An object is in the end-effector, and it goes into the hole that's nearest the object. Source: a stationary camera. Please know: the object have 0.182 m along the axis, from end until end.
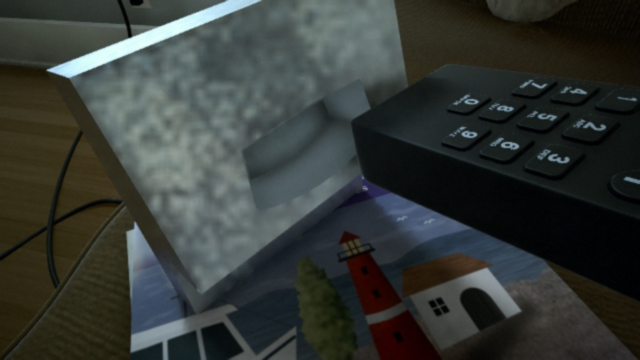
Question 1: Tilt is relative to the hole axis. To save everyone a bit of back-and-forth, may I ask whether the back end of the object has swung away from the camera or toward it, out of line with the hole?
Toward
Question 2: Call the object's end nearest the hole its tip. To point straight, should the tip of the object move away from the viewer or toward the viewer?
toward
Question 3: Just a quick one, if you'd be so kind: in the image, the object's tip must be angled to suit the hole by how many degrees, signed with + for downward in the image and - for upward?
+4°
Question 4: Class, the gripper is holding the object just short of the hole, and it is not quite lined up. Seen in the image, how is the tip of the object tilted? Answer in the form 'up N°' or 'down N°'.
up 4°
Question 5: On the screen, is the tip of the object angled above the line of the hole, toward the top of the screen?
Yes
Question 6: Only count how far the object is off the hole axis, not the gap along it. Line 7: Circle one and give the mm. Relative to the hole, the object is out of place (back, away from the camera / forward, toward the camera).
Back, away from the camera, 25.5 mm
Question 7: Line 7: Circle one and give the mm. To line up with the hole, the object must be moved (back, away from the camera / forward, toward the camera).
Forward, toward the camera, 25.5 mm
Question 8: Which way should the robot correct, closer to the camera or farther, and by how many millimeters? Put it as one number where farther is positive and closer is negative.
-25.5 mm
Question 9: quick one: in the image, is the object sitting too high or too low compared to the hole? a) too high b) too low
a
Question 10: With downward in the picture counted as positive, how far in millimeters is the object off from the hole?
-12.6 mm
